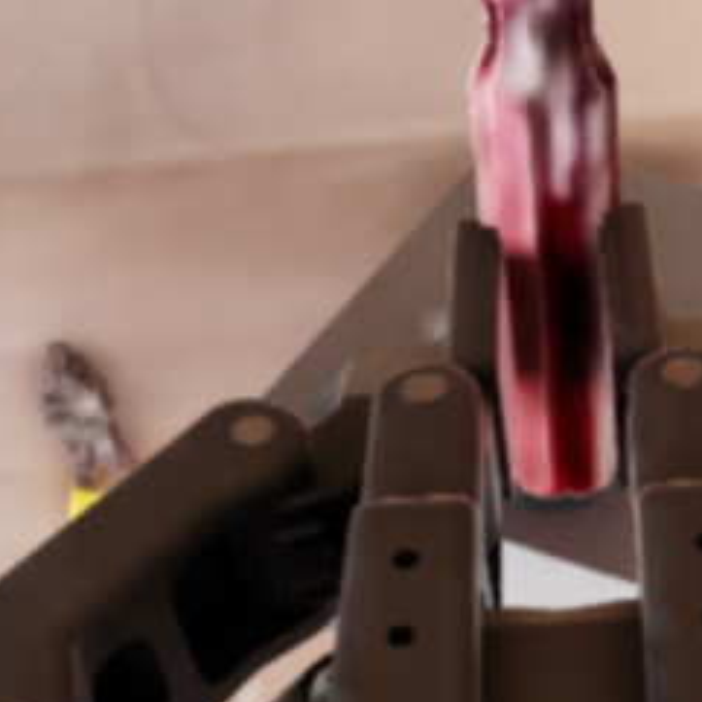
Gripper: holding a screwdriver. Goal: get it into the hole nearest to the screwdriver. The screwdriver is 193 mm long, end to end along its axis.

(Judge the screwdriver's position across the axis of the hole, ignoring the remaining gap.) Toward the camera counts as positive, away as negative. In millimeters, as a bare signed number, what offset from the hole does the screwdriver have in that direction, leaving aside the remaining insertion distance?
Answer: 5
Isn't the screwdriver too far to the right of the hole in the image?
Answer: Yes
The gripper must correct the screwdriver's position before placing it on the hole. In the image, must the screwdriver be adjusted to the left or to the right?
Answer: To the left
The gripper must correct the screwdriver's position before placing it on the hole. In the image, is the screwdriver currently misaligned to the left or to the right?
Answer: To the right
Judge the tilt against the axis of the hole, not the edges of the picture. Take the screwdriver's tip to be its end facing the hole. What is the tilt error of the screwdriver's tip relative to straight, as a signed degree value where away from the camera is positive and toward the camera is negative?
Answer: -11°
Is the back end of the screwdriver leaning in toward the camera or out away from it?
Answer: away
